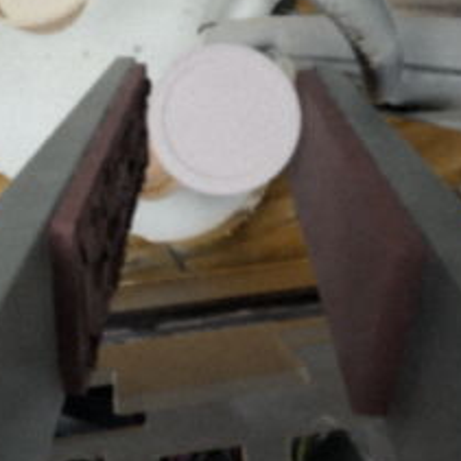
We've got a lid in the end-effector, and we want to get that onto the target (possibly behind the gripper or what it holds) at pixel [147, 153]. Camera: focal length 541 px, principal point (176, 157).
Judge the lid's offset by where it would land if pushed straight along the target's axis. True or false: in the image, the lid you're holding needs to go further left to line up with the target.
True
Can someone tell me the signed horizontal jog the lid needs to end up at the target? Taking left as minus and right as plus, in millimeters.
-11.0 mm
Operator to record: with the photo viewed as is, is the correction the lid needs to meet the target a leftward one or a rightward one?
Leftward
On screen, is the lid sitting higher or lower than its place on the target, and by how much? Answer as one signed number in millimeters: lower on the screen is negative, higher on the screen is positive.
+3.7 mm
